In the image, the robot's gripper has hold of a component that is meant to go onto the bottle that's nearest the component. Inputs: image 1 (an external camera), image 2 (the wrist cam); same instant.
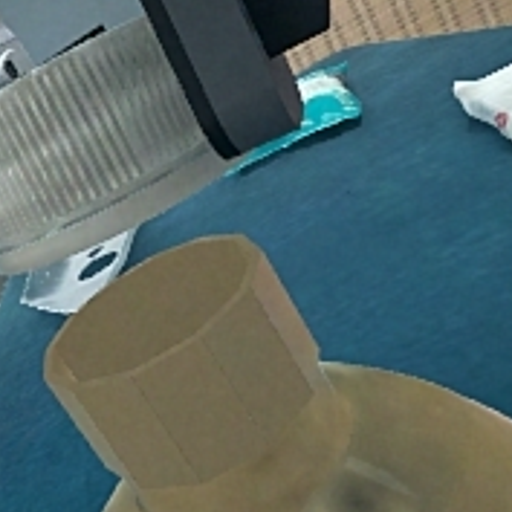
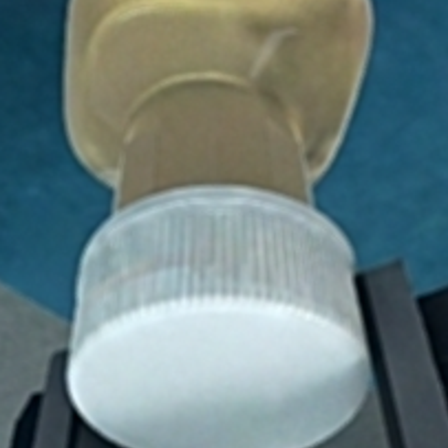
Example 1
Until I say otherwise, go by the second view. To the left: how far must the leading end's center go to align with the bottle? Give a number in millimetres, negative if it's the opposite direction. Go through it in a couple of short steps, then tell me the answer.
Leading end at [218, 289], bottle at [214, 250]
Gap along the axis ≈ 11.9 mm
Pushed straight on, it lands at [216, 225]
Its miss has a component of 3.0 px to the right
Scale that way ≈ 6.68 px/mm
Offset = 3.0 / 6.68 = 0.4 mm
So: +0.4

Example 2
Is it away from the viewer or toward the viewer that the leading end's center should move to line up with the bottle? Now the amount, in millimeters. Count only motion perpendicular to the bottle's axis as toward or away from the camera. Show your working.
The second view: leading end at [218, 289], bottle at [214, 250]
The first view: leading end at [124, 204], bottle at [145, 304]
Let g be the gap along the axis, d the offset away from the second view's camera, and s the offset to the right in the second view
s ≈ 0.5 mm
In the second view it looks 5.4 mm out along the axis: 0.78 g + 0.63 d = 5.4
In the first view it looks 12.4 mm out along the axis: 0.93 g - 0.24 d - 0.28 s = 12.4
Solving: g = 11.9 mm, d = -6.2 mm
So: Away, 6.2 mm

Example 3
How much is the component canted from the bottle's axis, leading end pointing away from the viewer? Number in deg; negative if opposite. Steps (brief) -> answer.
Leading end at [218, 289]
10 mm back along its center line: [218, 346]
If it were straight, that would be at [219, 350]
The difference has a component of 4.6 px toward the viewer
At about 3.97 px/mm, that's 4.6 / 3.97 = 1.2 mm
Its tail end leans asin(1.2 / 10) = 7° that way, so its leading end points away from the viewer
So: +7

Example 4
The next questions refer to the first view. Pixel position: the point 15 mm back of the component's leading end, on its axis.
[71, 102]

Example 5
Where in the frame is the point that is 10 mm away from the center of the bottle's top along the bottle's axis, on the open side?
[104, 242]

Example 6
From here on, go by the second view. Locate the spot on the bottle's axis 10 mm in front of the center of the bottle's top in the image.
[215, 303]

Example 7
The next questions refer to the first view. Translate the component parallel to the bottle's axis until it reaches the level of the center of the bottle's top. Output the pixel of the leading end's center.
[169, 277]

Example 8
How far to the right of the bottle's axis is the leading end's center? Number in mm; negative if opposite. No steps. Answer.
+4.7
